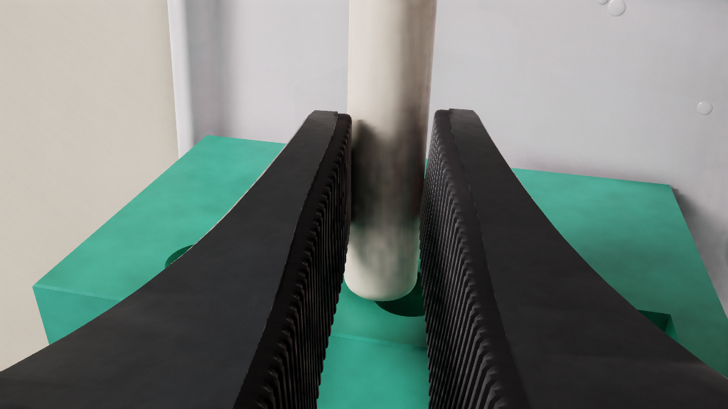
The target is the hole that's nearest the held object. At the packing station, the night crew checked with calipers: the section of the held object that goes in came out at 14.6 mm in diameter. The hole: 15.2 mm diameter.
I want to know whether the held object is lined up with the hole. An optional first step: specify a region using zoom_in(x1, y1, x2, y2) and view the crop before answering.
zoom_in(190, 70, 510, 390)
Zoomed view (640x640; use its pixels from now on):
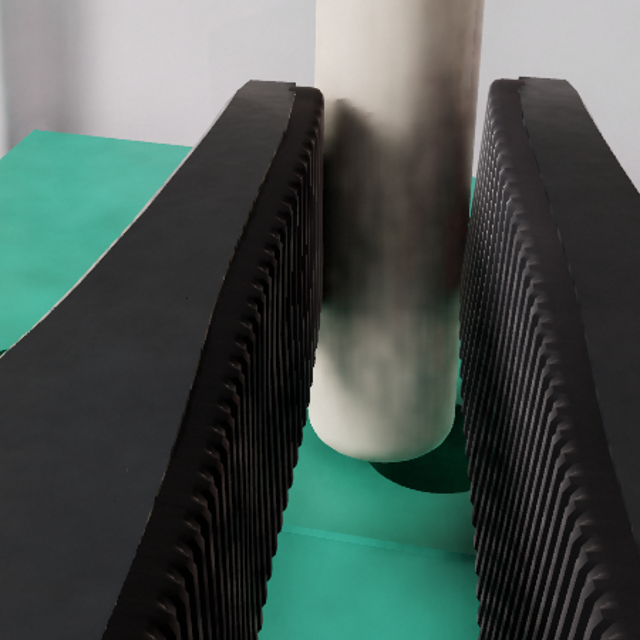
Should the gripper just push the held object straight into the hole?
Not yet. Swing the held object's back end 5.4° nearer to the camera, pivoting on its leading end. Move the held object 5.9 mm to the right. Then push it straight in.
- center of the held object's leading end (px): (380, 434)
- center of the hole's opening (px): (438, 445)
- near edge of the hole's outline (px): (437, 493)
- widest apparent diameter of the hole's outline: 152 px
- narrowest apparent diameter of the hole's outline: 91 px
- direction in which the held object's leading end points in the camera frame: [-0.03, 0.92, 0.40]
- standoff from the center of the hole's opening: 0.8 mm
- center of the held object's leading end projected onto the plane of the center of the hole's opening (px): (380, 440)
